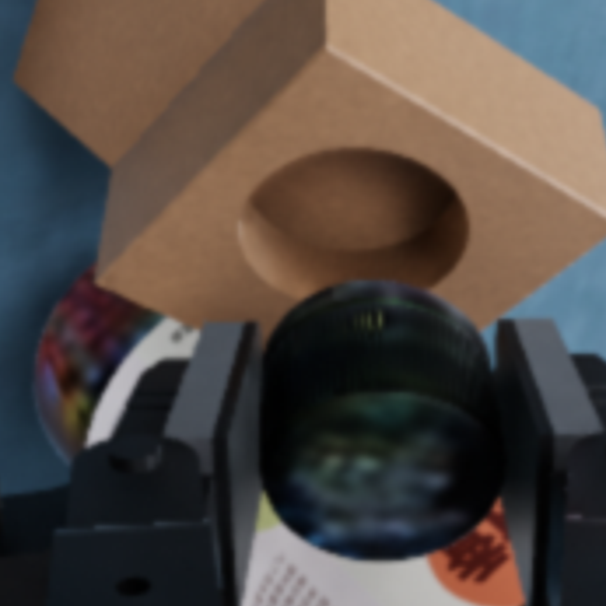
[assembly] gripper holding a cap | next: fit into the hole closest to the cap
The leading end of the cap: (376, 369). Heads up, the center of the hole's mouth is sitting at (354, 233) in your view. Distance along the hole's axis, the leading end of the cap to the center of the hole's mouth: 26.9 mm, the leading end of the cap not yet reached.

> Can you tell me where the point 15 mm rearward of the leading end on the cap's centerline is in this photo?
(381, 452)

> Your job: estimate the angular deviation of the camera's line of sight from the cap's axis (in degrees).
42°

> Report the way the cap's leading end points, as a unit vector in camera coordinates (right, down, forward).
[-0.03, -0.55, 0.83]

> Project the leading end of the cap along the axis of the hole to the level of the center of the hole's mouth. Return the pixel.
(370, 216)

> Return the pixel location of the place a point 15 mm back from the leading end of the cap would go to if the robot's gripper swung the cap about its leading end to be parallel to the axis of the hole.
(380, 468)

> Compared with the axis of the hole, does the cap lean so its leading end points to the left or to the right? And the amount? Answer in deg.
left, 1°

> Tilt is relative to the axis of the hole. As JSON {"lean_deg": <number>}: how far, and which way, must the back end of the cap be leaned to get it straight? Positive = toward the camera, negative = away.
{"lean_deg": -12}

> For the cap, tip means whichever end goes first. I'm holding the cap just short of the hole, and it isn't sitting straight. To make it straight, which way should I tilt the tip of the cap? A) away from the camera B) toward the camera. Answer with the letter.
B

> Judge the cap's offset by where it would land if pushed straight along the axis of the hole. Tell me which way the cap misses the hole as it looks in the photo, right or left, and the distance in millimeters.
Right, 2.3 millimeters

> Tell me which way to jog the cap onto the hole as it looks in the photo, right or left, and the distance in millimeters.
Left, 2.3 millimeters

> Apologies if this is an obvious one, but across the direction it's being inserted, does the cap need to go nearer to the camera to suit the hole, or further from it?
further

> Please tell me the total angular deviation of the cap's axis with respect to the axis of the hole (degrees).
12°
